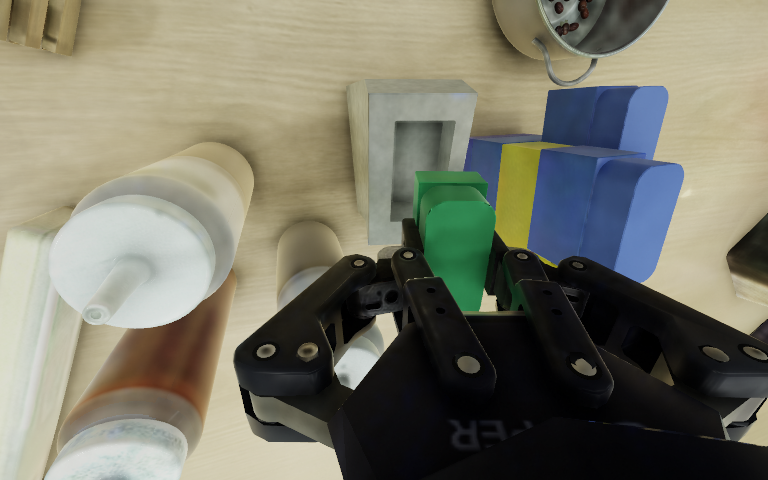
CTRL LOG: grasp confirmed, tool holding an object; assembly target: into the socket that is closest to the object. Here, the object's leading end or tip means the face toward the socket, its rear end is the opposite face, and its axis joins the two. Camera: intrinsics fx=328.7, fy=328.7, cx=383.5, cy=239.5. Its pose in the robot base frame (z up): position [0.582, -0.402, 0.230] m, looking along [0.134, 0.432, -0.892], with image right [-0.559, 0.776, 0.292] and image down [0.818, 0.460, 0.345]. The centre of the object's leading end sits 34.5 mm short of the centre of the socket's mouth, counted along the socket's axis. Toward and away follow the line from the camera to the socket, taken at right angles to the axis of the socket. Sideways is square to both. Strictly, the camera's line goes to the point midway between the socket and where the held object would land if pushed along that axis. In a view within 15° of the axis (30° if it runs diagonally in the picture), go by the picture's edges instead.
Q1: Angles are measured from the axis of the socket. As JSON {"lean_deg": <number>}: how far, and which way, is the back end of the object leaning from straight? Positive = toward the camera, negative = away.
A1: {"lean_deg": 13}
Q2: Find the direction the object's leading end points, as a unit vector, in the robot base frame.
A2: [-0.25, 0.17, -0.95]
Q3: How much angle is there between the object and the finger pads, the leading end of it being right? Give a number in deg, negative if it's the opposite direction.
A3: 0
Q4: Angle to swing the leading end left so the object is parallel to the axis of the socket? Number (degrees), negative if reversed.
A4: 1
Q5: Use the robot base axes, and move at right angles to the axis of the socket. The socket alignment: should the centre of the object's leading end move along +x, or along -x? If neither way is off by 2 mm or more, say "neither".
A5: -x
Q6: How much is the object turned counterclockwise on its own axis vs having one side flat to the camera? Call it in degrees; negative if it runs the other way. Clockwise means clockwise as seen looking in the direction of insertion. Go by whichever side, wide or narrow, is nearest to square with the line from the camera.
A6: -23
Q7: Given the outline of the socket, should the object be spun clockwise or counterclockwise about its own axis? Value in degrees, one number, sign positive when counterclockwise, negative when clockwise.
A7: 0
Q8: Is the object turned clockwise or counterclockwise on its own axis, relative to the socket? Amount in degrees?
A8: 0°
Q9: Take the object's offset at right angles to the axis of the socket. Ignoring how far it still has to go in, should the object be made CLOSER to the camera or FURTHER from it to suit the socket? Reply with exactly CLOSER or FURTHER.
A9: CLOSER
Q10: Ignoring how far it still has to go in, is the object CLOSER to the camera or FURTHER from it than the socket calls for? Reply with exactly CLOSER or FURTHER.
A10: FURTHER
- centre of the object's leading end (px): [440, 229]
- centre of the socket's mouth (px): [419, 176]
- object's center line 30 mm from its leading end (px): [451, 257]
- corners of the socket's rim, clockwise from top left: [394, 120], [456, 120], [439, 220], [390, 221]
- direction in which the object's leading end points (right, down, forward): [-0.01, -0.45, 0.89]
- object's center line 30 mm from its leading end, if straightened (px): [456, 267]
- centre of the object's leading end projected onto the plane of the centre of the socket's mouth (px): [427, 195]
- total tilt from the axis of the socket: 13°
